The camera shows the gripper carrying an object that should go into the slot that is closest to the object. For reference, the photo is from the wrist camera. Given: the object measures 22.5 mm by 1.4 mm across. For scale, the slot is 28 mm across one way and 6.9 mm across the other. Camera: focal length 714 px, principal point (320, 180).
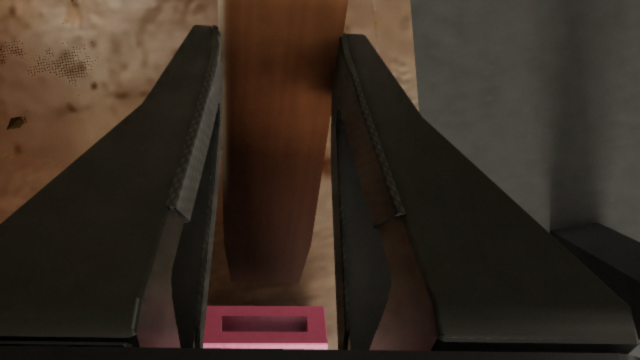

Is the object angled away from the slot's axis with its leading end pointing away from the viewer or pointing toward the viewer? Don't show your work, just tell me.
away
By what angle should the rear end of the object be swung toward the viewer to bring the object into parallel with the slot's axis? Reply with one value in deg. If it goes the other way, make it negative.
-18
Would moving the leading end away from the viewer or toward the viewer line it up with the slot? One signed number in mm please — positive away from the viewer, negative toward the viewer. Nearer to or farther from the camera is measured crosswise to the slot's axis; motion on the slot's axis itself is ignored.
16
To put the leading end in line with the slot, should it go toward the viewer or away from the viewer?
away
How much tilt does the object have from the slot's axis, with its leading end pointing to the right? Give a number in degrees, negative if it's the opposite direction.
-1
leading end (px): (265, 280)
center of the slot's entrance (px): (264, 323)
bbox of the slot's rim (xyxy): [220, 315, 307, 331]
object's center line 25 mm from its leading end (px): (268, 231)
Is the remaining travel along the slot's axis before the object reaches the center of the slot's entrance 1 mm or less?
no
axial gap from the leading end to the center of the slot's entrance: 33 mm
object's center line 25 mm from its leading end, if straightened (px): (268, 209)
